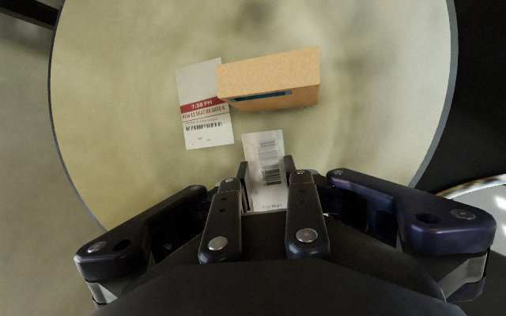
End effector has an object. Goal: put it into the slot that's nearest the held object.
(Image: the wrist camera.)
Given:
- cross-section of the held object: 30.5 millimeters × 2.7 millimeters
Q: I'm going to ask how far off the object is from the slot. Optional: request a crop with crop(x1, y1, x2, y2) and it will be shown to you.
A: crop(180, 60, 350, 230)
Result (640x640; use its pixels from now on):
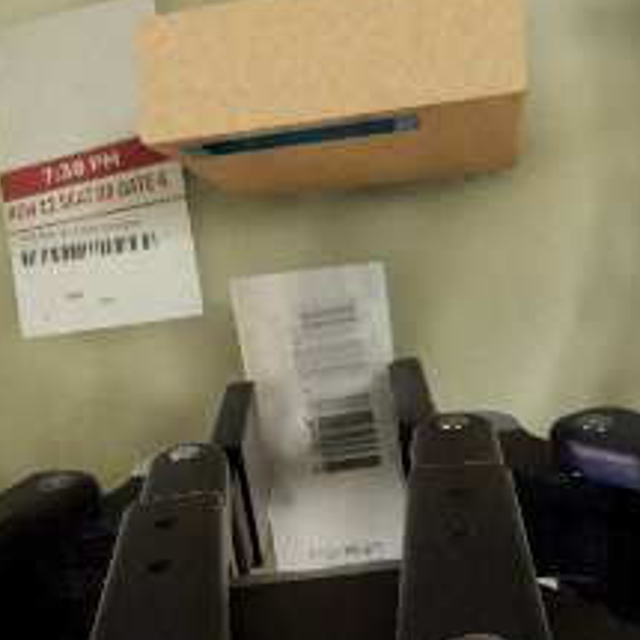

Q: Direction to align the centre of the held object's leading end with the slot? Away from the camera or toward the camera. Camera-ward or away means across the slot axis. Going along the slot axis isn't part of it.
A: toward

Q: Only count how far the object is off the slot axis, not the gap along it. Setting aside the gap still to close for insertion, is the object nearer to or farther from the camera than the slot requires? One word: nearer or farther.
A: farther

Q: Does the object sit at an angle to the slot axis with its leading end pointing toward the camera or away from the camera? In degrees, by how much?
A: toward, 6°

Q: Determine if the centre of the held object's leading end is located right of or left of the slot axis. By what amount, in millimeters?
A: right, 0.1 mm

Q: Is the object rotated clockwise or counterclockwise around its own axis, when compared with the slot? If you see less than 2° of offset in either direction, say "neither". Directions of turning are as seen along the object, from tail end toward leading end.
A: clockwise

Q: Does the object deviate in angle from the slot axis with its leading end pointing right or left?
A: left

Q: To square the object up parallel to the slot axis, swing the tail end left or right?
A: left

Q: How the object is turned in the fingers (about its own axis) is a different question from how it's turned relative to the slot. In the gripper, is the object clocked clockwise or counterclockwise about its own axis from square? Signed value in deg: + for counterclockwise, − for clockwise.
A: 2

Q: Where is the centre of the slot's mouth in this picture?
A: x=297, y=137

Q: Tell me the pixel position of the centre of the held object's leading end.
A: x=305, y=268

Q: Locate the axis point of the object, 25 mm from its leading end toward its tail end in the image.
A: x=320, y=393

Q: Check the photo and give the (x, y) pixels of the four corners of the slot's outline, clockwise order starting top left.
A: x=197, y=145, x=393, y=117, x=399, y=130, x=213, y=155

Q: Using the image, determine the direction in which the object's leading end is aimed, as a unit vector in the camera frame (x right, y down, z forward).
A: [-0.13, -0.98, -0.12]

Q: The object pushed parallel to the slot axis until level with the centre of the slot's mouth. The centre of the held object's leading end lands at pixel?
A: x=299, y=151

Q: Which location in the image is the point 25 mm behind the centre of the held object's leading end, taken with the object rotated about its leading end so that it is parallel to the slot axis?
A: x=312, y=395
